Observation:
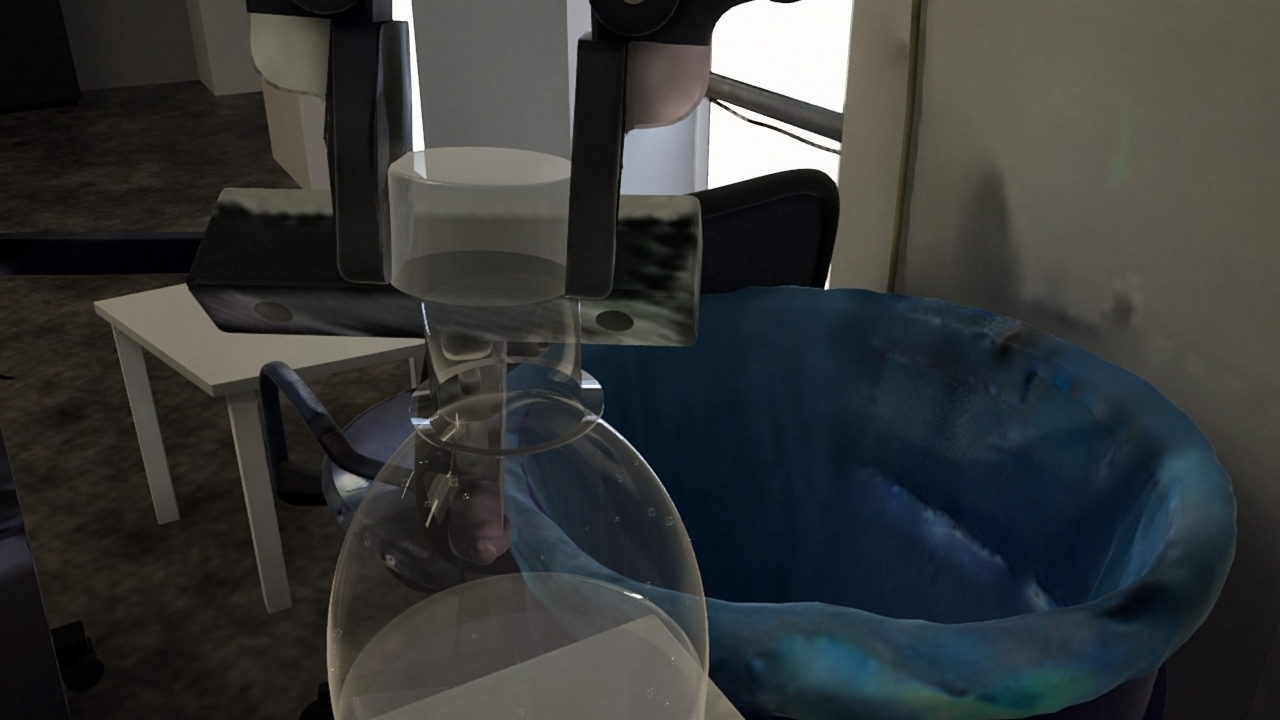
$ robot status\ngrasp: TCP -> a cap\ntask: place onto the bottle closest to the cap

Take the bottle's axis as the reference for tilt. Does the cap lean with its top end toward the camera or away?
away
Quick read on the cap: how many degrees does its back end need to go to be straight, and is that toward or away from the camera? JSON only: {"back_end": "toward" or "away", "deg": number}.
{"back_end": "toward", "deg": 4}
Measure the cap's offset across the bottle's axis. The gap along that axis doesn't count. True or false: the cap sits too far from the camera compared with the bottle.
False
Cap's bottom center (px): [484, 276]
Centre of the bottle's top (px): [507, 396]
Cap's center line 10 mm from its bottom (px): [484, 214]
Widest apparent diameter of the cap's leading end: 189 px
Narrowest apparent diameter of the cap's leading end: 56 px
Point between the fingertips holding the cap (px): [483, 274]
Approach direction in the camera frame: [0.00, 0.90, 0.44]
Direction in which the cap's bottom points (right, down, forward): [-0.06, 0.93, 0.37]
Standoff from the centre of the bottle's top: 23 mm
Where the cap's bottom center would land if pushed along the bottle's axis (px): [493, 405]
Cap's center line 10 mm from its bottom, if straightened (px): [480, 215]
